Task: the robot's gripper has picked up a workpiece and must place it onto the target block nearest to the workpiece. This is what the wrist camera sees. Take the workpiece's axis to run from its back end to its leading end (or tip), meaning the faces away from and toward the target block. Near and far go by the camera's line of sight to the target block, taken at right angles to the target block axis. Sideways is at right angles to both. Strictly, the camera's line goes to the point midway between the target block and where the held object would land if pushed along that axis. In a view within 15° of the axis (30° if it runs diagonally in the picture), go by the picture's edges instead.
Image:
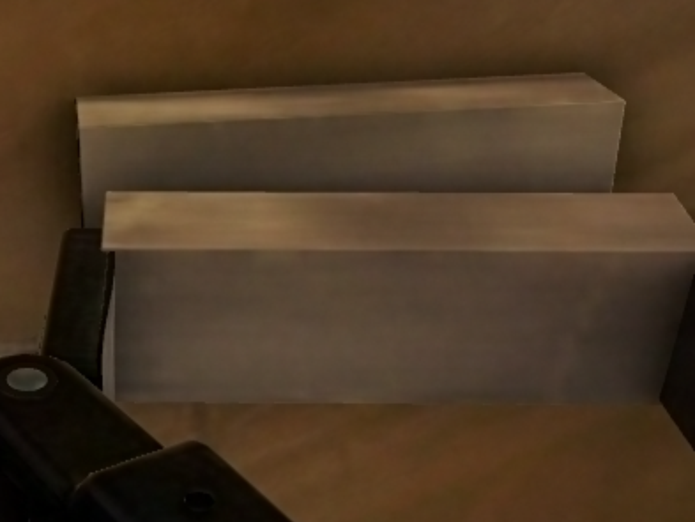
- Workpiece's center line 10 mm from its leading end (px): (389, 310)
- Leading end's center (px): (378, 269)
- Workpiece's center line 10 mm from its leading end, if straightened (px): (397, 300)

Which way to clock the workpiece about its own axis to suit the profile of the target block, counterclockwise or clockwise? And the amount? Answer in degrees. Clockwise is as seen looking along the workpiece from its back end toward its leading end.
1 deg counterclockwise

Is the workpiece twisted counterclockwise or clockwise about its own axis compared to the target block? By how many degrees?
1 deg clockwise
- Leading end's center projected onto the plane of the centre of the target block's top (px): (367, 250)

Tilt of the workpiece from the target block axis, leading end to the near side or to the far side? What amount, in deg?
5 deg to the near side

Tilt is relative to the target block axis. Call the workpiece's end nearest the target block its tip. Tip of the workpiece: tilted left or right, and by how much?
Right by 9°

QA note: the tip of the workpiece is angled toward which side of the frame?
Right
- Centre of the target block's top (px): (350, 198)

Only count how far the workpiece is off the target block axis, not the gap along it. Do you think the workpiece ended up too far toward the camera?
No

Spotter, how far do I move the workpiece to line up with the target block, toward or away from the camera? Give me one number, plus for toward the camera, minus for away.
+8 mm
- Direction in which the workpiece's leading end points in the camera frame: [0.02, -0.56, 0.83]
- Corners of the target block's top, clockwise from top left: (74, 124), (629, 98), (603, 265), (83, 293)
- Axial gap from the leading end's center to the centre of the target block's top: 0.006 m
